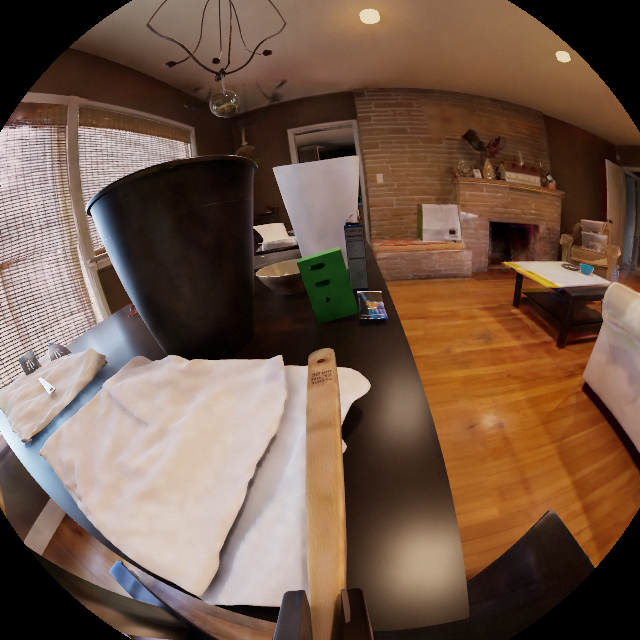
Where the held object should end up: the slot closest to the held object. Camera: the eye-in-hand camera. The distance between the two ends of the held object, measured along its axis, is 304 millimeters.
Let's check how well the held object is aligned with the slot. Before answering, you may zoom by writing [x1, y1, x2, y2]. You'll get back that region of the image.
[210, 240, 390, 420]
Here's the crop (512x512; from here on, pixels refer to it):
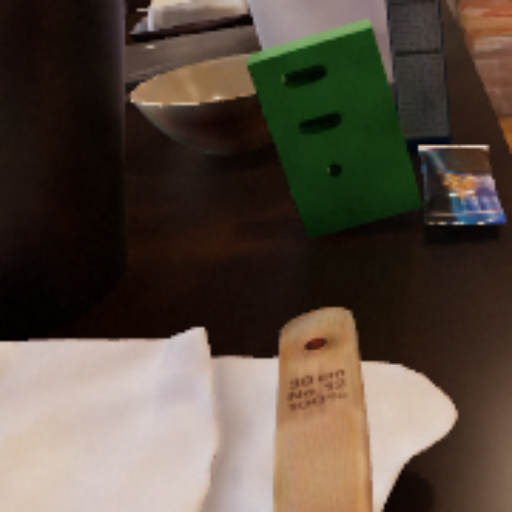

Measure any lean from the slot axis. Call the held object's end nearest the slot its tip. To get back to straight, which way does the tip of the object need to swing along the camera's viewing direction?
Toward the camera

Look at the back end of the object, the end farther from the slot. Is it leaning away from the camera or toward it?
Toward it
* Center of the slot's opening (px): [320, 124]
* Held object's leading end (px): [317, 319]
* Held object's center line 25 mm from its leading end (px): [318, 363]
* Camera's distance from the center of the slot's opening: 40.4 cm
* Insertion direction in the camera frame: [-0.01, -0.42, 0.91]
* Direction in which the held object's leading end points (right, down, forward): [-0.01, -0.36, 0.93]

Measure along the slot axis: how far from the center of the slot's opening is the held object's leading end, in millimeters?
Unclear at this size: probably 172 to 213 mm. A closer look would help.
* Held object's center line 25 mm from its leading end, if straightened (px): [318, 368]
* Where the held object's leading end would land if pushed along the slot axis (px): [312, 125]
